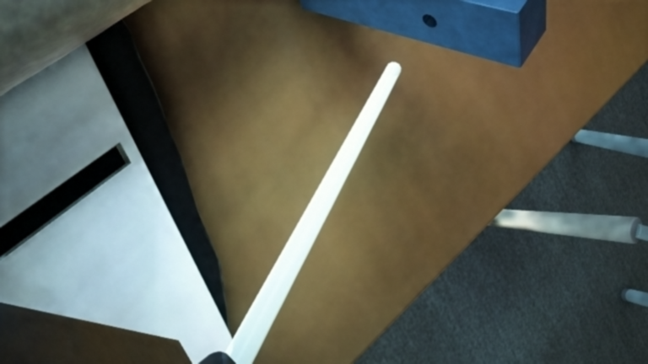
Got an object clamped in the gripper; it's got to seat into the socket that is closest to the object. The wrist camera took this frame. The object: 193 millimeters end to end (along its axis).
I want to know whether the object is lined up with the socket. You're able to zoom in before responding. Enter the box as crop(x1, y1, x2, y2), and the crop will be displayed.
crop(320, 0, 490, 170)
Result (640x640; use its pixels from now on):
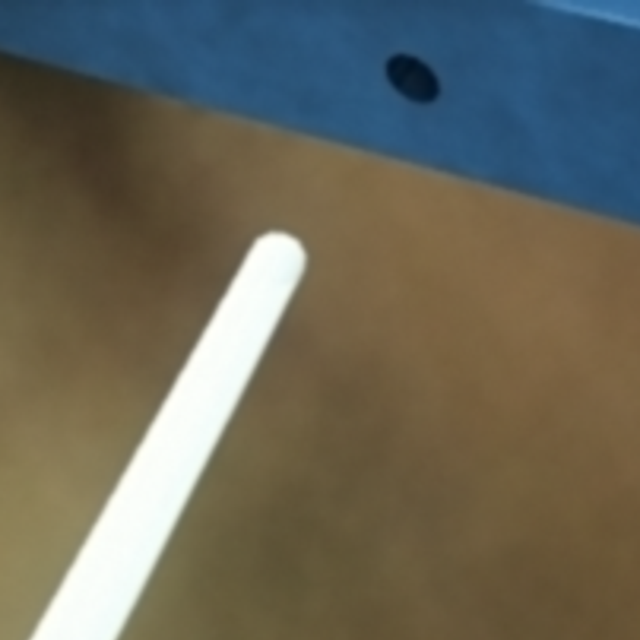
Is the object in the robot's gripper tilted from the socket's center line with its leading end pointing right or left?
left
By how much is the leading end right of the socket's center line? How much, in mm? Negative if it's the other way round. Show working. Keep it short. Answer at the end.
Leading end at (277, 259), socket at (412, 78)
Gap along the axis ≈ 28.2 mm
Pushed straight in, it lands at (414, 82)
Its miss has a component of 3.4 px right
Scale that way ≈ 9.23 px/mm
Offset = 3.4 / 9.23 = 0.4 mm
Answer: 0.4
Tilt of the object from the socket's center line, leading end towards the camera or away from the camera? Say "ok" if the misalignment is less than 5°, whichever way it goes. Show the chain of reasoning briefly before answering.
If it were straight, the object would be seen about 57° from end-on
It's seen about 24° from end-on
Its back end leans 57 - 24 = 33° towards the camera, so its leading end points away from the camera
Answer: away
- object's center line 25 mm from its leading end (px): (226, 356)
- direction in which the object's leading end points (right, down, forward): [0.28, -0.51, 0.81]
